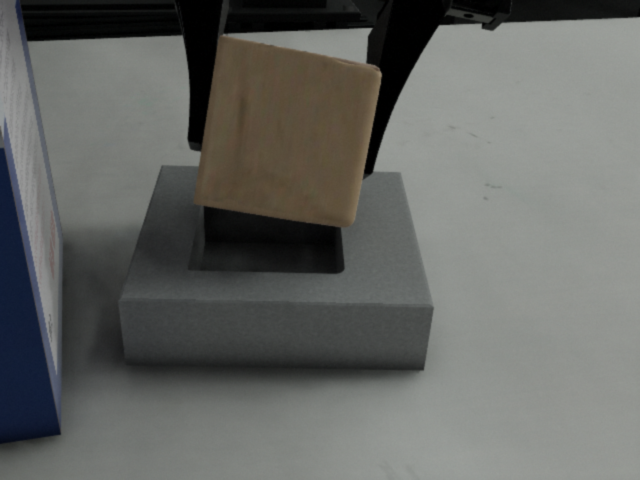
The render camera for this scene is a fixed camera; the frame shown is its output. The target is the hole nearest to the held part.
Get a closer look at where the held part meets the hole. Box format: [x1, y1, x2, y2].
[80, 0, 420, 340]
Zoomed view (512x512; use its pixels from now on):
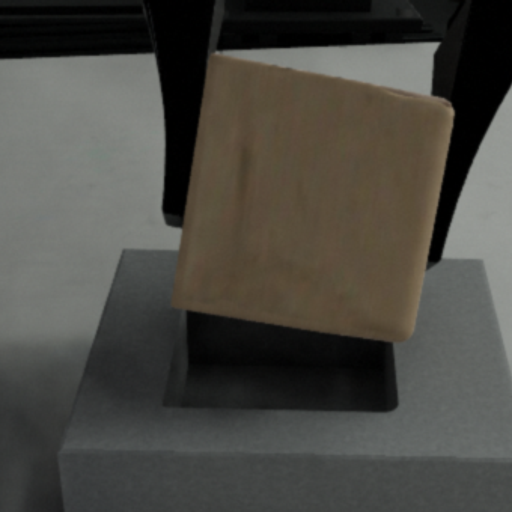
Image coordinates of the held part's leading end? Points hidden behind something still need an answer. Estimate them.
(289, 311)
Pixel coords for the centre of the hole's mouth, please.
(284, 347)
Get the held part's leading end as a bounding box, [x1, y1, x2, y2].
[169, 280, 412, 348]
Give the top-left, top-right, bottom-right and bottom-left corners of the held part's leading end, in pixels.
(184, 280), (386, 314), (412, 348), (169, 307)
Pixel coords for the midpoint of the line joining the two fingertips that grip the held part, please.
(302, 236)
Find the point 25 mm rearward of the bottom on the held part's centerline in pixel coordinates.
(305, 217)
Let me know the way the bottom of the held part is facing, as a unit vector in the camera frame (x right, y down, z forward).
[-0.18, 0.97, 0.16]
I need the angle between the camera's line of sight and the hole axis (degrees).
58
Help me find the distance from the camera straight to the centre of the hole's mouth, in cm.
31.6 cm
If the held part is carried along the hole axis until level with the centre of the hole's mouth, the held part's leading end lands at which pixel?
(288, 355)
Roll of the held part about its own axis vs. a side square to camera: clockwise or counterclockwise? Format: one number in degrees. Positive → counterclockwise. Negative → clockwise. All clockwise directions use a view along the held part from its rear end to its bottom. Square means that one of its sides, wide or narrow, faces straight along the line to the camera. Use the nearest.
3
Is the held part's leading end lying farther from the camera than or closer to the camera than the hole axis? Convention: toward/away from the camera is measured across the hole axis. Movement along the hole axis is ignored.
closer
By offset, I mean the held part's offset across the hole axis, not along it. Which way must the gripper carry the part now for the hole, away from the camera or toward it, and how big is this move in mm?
Away from the camera, 3.8 mm.
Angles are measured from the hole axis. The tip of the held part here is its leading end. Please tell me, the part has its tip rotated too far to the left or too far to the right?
Too far to the left.
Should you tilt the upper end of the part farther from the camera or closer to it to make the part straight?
closer
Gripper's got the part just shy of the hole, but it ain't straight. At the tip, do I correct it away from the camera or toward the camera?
Away
